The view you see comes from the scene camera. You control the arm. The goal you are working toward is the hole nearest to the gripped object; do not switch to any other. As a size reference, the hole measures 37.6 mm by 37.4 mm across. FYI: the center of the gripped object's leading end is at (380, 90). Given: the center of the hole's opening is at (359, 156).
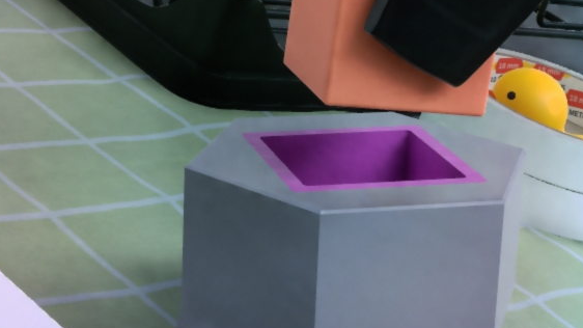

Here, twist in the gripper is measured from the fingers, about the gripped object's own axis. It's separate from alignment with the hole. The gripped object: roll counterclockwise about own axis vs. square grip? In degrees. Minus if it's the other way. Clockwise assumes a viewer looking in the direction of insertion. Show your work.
Across its leading end, its midline runs from (301, 84) to (456, 96)
Square in the fingers, that would run from (305, 87) to (452, 93)
So it's rolled about 7° clockwise
Final answer: -7
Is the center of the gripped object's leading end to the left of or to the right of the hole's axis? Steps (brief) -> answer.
Leading end at (380, 90), hole at (359, 156)
Gap along the axis ≈ 19.4 mm
Pushed straight in, it lands at (375, 176)
Its miss has a component of 16.6 px right
Scale that way ≈ 4.51 px/mm
Offset = 16.6 / 4.51 = 3.7 mm
Final answer: right
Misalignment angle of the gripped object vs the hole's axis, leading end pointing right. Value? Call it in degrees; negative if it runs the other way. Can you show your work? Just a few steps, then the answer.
Leading end at (380, 90)
10 mm back along its center line: (387, 45)
If it were straight, that would be at (383, 45)
The difference has a component of 4.5 px right
At about 4.71 px/mm, that's 4.5 / 4.71 = 1.0 mm
Its back end leans asin(1.0 / 10) = 6° that way, so its leading end points left
Final answer: -6
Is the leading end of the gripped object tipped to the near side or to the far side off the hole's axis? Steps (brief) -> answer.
If it were straight, the gripped object would be seen about 75° from end-on
It's seen about 77° from end-on
Its back end leans 77 - 75 = 2° to the far side, so its leading end points to the near side
Final answer: near side
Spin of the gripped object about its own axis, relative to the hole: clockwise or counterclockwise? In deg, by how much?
clockwise, 2 degrees
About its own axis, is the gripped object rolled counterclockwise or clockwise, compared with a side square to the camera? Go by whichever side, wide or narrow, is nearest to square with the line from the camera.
counterclockwise
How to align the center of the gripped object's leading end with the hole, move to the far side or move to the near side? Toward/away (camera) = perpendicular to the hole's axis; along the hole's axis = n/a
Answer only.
far side
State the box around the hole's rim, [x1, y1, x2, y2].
[258, 129, 468, 186]
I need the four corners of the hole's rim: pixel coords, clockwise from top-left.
(258, 136), (409, 129), (468, 177), (304, 186)
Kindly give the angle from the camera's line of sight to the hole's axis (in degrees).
73 degrees
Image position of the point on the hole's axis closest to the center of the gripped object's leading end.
(364, 73)
